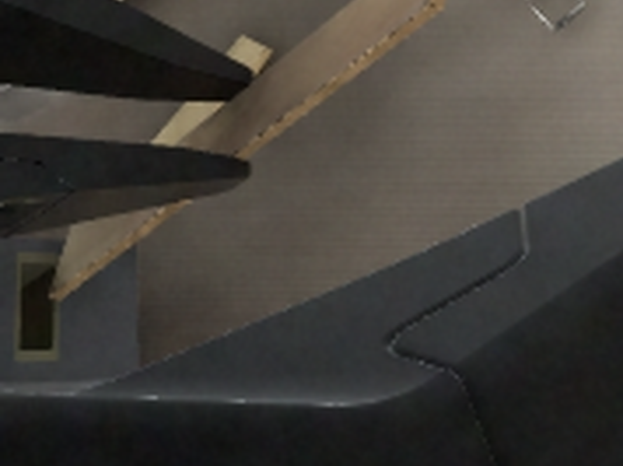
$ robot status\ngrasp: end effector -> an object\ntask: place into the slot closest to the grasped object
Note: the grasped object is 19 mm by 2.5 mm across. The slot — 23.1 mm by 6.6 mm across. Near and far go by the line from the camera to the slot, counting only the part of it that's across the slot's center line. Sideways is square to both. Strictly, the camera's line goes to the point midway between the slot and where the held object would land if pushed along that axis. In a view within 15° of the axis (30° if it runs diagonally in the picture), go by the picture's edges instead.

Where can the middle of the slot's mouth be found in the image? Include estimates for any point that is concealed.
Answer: [37, 306]
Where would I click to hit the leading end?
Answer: [65, 262]
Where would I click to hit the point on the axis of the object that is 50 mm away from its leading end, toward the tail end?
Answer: [160, 189]
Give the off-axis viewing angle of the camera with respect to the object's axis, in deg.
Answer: 26 deg
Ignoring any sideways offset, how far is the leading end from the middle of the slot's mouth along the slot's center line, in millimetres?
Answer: 16.9 mm
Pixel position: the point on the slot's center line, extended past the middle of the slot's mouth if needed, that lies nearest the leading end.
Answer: [75, 278]
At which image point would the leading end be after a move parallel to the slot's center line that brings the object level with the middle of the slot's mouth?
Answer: [27, 290]
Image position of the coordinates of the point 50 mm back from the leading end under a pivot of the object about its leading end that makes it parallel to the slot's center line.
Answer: [185, 176]
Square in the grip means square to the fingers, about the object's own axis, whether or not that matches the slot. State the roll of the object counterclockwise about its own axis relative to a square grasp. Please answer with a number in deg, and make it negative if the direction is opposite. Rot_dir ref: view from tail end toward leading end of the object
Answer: -9
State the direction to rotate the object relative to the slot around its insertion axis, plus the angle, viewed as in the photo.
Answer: counterclockwise, 12°
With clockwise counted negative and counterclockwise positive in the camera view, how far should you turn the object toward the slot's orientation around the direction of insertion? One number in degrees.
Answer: +12°
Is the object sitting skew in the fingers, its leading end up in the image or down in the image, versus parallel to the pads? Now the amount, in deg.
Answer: 0 deg
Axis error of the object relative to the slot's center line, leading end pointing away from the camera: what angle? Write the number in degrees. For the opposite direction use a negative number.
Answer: 7
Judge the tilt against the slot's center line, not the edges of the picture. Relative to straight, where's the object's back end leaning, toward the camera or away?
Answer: It's leaning toward the camera.
